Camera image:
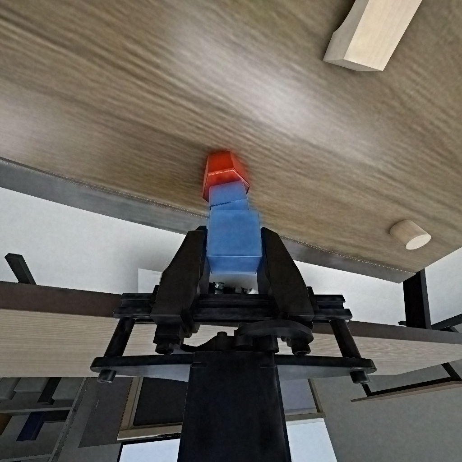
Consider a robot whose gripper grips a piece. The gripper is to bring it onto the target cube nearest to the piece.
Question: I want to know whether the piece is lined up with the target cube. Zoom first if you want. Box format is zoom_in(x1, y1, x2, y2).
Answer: zoom_in(150, 120, 320, 290)
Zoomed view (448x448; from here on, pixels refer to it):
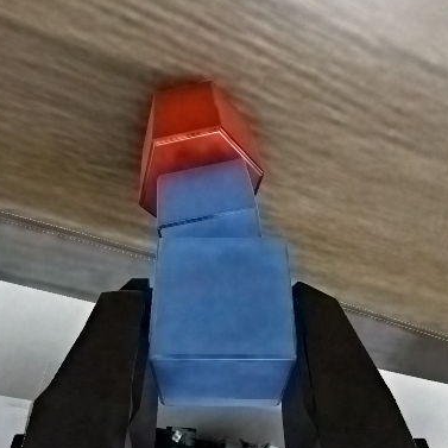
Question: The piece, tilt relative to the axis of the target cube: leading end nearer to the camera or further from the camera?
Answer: nearer
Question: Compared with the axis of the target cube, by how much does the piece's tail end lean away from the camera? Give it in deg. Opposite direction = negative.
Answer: 16.6
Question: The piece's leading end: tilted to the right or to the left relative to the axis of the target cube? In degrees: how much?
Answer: right, 6.1 degrees
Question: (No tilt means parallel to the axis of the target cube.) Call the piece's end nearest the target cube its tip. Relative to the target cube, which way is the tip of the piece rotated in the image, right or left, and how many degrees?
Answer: Right, 6.1 degrees
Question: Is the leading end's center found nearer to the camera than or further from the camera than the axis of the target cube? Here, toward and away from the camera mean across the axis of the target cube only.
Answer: nearer
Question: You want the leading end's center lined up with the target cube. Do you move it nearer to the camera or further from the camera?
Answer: further
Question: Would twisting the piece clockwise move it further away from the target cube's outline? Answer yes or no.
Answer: Yes
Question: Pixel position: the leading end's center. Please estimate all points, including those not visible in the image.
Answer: [221, 273]
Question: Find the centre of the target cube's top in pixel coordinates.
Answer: [215, 259]
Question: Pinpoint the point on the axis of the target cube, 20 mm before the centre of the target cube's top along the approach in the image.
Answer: [221, 307]
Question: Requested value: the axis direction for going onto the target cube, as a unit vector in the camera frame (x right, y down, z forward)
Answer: [-0.07, -0.67, 0.74]
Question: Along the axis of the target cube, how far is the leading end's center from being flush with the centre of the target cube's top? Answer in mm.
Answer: 16.2 mm
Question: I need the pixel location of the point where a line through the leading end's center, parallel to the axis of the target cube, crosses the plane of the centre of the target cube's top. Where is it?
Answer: [216, 236]
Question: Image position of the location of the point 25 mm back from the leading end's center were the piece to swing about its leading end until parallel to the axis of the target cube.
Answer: [231, 348]
